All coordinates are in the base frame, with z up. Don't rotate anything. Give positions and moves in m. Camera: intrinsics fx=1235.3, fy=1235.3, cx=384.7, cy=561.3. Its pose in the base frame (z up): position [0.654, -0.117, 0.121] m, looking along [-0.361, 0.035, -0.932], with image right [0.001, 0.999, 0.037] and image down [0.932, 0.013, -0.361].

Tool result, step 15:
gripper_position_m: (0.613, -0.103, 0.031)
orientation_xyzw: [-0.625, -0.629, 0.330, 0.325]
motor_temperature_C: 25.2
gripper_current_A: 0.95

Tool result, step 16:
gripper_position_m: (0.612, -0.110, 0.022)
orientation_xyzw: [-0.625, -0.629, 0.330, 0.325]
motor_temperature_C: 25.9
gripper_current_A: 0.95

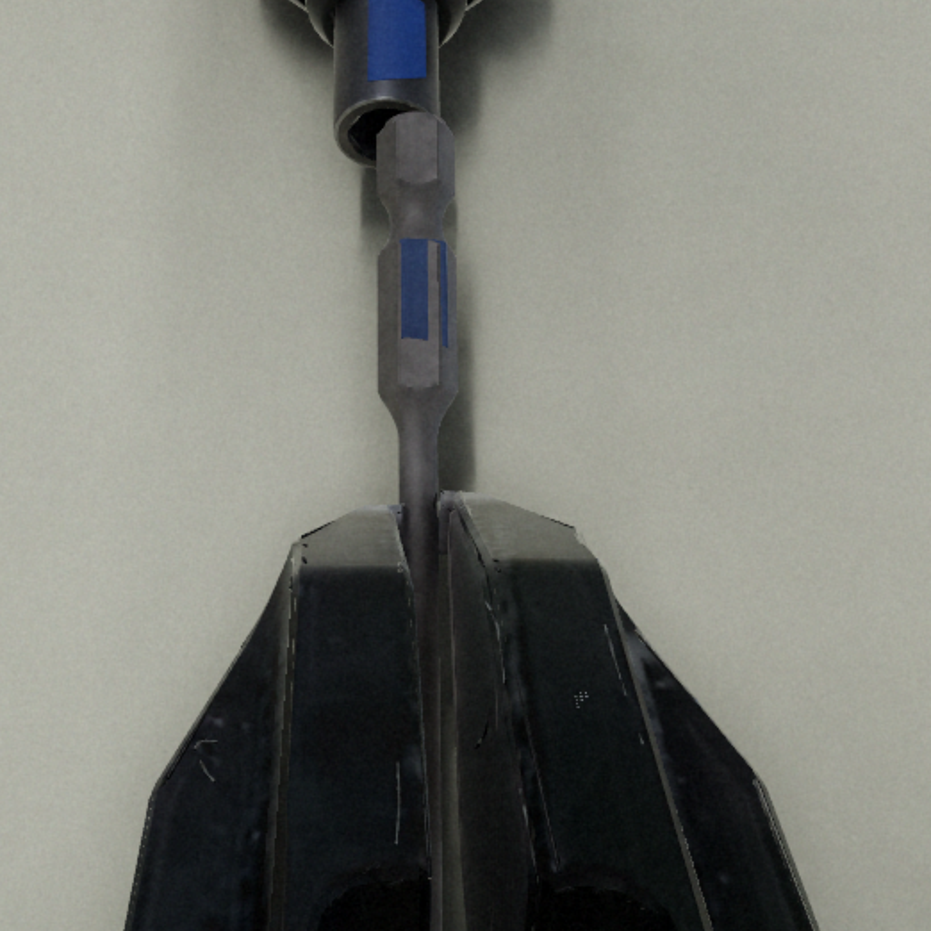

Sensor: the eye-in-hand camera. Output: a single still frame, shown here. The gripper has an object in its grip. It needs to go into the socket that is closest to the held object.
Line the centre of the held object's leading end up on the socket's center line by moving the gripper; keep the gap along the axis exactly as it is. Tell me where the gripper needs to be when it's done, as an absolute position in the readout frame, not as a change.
(0.612, -0.112, 0.017)
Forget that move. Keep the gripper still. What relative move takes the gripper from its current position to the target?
(0.000, 0.000, 0.000)
